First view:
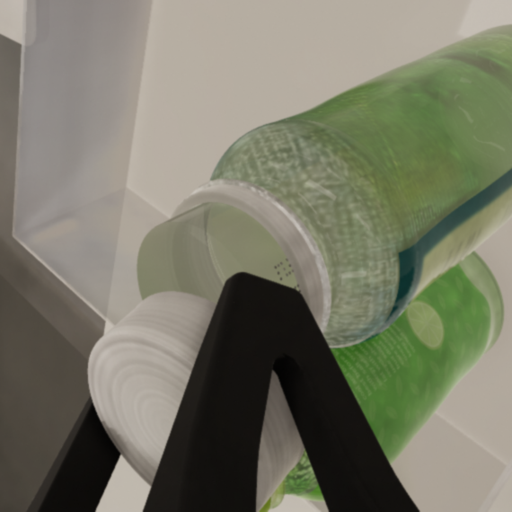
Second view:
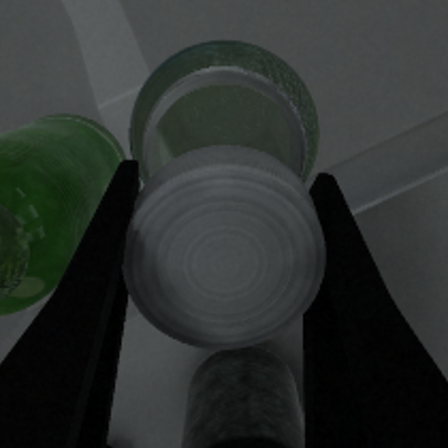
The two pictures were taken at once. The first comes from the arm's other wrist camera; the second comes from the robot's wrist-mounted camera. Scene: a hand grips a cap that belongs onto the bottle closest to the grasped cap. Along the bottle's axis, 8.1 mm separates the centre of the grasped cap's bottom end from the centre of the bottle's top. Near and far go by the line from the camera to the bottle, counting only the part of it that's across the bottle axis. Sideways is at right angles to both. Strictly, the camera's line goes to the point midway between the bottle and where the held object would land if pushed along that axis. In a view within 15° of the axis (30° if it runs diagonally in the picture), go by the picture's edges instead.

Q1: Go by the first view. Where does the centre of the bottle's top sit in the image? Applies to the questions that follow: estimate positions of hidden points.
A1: (195, 303)
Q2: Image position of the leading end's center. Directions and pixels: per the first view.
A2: (210, 385)
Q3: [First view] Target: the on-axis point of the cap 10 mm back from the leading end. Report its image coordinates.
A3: (177, 420)
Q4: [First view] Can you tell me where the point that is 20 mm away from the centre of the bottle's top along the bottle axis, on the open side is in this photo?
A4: (120, 350)
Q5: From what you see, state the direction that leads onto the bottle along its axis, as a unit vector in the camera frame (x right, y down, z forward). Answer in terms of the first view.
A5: [0.69, -0.29, 0.66]
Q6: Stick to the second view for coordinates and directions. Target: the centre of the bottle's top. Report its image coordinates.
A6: (225, 161)
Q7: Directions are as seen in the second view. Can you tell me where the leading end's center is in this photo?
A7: (225, 234)
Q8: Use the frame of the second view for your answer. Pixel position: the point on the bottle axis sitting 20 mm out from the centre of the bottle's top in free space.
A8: (224, 182)
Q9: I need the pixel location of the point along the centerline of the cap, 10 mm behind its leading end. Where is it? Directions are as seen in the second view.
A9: (225, 257)
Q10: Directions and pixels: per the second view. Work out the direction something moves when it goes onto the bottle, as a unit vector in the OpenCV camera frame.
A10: [-0.07, -0.16, 0.98]
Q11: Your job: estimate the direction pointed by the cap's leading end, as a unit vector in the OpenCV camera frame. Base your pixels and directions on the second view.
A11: [-0.09, -0.29, 0.95]
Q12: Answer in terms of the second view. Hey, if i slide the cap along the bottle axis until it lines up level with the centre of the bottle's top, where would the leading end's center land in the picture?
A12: (225, 222)
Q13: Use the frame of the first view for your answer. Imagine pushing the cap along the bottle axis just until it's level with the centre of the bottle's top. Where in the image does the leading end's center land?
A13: (238, 364)
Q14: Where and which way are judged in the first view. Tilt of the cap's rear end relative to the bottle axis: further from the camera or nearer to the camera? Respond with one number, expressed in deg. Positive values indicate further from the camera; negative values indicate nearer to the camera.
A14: -1.2
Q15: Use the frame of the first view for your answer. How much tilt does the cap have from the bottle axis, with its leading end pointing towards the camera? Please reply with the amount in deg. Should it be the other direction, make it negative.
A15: -1.2
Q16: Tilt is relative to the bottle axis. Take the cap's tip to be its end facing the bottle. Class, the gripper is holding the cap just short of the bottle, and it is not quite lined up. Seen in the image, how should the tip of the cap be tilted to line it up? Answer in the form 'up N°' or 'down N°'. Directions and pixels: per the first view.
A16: down 7.2°
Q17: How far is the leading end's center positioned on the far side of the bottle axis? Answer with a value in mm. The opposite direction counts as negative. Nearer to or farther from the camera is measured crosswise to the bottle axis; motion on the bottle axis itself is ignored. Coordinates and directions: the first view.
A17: -0.4
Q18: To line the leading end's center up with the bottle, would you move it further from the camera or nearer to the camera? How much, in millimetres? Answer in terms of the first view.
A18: further, 0.4 mm
